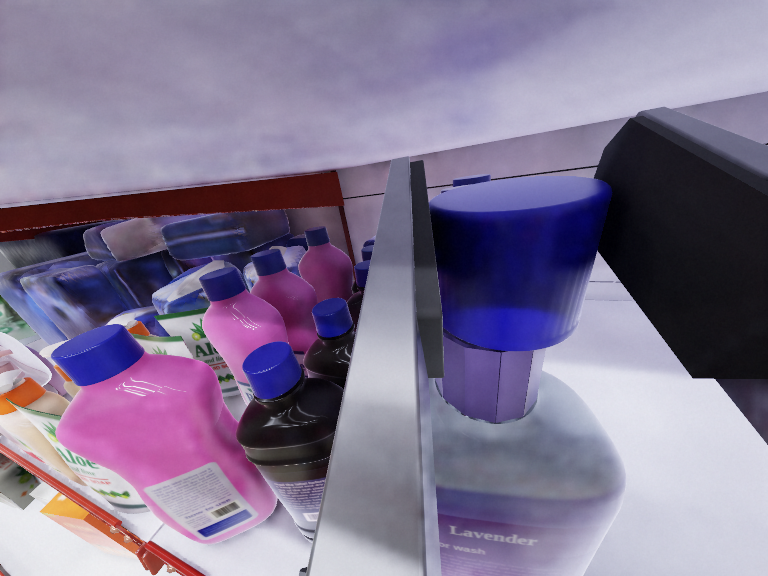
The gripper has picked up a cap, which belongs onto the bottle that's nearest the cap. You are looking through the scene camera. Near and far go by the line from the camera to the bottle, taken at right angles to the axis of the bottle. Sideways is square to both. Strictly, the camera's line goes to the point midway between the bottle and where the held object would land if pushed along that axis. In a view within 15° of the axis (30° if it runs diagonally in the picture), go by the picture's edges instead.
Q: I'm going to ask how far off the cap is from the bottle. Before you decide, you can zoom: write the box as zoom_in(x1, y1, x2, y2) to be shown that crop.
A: zoom_in(430, 130, 680, 380)
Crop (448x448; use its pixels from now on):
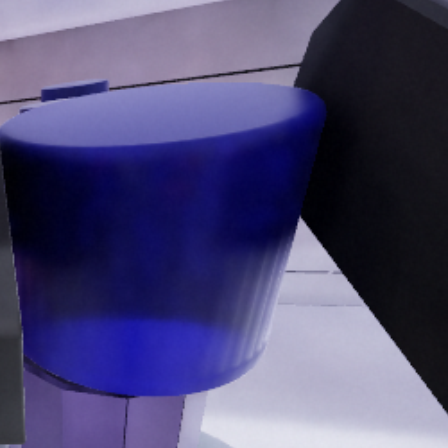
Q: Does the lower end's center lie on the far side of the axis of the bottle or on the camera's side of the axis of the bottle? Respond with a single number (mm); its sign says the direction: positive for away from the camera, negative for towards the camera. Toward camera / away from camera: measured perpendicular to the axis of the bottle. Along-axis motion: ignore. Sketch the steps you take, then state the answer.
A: Lower end at [121, 313], bottle at [98, 332]
Gap along the axis ≈ 3.2 mm
Pushed straight on, it lands at [120, 329]
Its miss has a component of 5.6 px away from the camera
Scale that way ≈ 3.13 px/mm
Offset = 5.6 / 3.13 = 1.8 mm
=> 1.8
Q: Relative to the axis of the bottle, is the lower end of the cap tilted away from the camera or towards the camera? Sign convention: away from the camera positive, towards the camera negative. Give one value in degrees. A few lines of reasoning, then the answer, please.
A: If it were straight, the cap would be seen about 59° from end-on
It's seen about 56° from end-on
Its upper end leans 59 - 56 = 3° towards the camera, so its lower end points away from the camera
=> 3
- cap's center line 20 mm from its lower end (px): [129, 201]
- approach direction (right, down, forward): [0.15, 0.89, 0.43]
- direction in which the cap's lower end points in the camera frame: [0.17, 0.86, 0.48]
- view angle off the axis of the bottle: 57 deg
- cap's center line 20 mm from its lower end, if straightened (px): [129, 199]
